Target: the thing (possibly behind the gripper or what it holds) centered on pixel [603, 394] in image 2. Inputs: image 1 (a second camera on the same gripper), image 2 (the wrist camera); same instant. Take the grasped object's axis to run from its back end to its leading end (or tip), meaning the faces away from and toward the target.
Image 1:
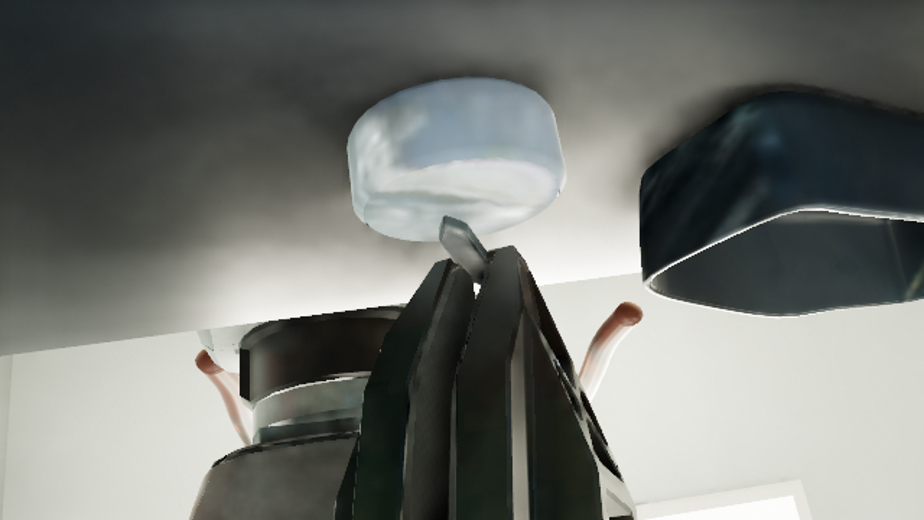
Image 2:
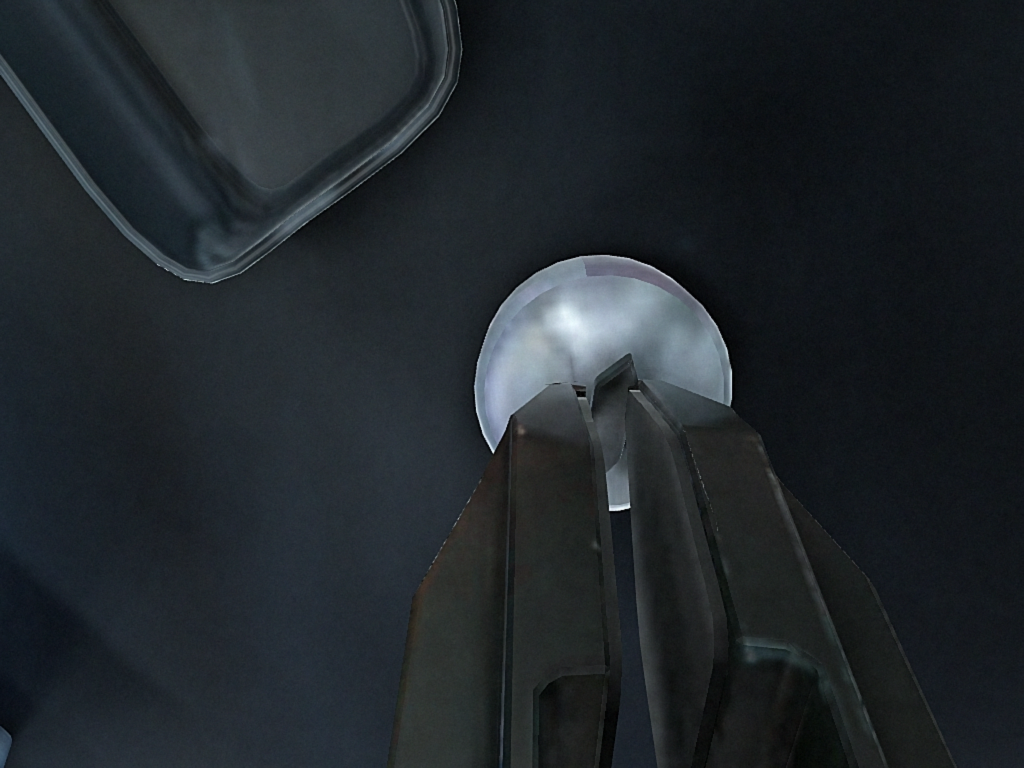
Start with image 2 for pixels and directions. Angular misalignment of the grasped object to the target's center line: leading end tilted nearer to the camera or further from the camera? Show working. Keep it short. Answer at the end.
Leading end at (609, 414)
10 mm back along its center line: (616, 459)
If it were straight, that would be at (616, 438)
The difference has a component of 22.1 px further from the camera
At about 7.83 px/mm, that's 22.1 / 7.83 = 2.8 mm
Its back end leans asin(2.8 / 10) = 16° that way, so its leading end points nearer to the camera
Answer: Nearer
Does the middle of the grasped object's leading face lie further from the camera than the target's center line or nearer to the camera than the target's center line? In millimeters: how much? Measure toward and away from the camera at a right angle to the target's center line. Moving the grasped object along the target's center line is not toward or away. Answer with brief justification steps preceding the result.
Image 2: leading end at (609, 414), target at (603, 394)
Image 1: leading end at (466, 247), target at (461, 205)
Let g be the gap along the axis, d the offset away from image 2's camera, and s the offset to the right in image 2
s ≈ 0.1 mm
In image 2 it looks 2.7 mm out along the axis: 0.27 g + 0.96 d = 2.7
In image 1 it looks 7.1 mm out along the axis: 0.92 g - 0.29 d + 0.26 s = 7.1
Solving: g = 7.9 mm, d = 0.6 mm
Answer: 0.6 mm further
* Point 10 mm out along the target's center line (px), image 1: (470, 260)
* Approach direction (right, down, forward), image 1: [-0.14, -0.94, 0.32]
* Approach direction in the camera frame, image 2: [0.03, -0.25, 0.97]
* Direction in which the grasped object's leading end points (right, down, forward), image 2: [0.02, -0.52, 0.85]
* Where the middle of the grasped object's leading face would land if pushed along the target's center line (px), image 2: (605, 398)
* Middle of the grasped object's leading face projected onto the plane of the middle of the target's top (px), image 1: (459, 204)
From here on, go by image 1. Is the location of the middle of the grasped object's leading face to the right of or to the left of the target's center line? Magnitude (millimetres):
0.4 mm left
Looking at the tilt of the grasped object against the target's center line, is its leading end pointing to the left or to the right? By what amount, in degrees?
8° right
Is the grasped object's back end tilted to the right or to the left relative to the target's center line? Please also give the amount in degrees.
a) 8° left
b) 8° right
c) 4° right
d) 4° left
a
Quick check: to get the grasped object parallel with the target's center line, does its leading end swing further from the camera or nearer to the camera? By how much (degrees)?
15° nearer
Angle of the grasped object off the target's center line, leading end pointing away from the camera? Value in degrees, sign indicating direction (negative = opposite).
15
